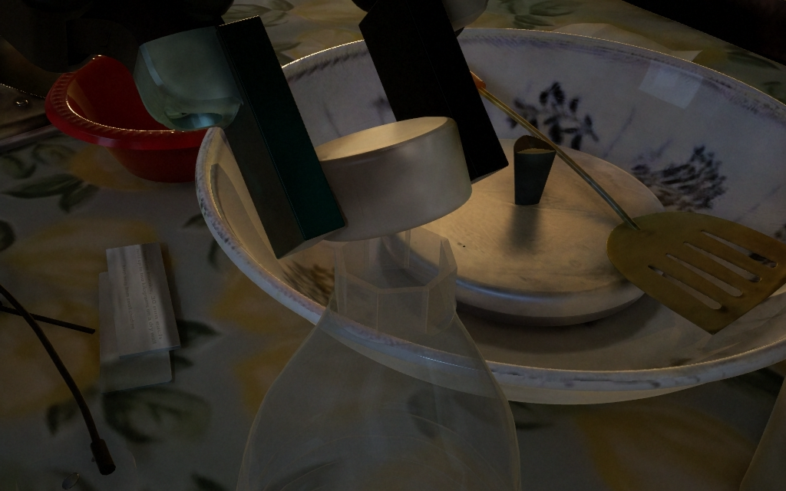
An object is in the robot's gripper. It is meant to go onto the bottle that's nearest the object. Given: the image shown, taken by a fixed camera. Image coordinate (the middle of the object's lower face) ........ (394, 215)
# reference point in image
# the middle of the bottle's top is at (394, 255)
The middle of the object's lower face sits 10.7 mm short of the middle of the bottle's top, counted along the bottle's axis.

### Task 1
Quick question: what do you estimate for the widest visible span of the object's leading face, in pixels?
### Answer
164
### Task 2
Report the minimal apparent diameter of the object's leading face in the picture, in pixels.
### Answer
38
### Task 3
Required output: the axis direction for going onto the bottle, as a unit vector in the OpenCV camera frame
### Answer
[-0.03, 0.81, 0.58]
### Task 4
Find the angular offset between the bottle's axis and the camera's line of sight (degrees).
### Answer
54
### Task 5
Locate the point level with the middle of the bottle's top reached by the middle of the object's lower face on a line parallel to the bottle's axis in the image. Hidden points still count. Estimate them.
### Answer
(392, 264)
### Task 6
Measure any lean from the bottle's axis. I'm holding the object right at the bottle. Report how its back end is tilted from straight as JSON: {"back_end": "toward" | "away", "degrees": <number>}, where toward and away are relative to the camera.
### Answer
{"back_end": "away", "degrees": 19}
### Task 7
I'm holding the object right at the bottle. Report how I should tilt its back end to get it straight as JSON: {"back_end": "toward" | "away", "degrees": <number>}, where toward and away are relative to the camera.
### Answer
{"back_end": "toward", "degrees": 19}
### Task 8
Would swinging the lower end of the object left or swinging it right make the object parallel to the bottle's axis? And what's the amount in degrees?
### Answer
17° left
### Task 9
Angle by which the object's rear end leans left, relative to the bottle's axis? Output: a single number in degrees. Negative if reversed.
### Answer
17
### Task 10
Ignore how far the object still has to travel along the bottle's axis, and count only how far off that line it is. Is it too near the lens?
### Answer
Yes
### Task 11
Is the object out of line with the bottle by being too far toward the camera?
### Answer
Yes
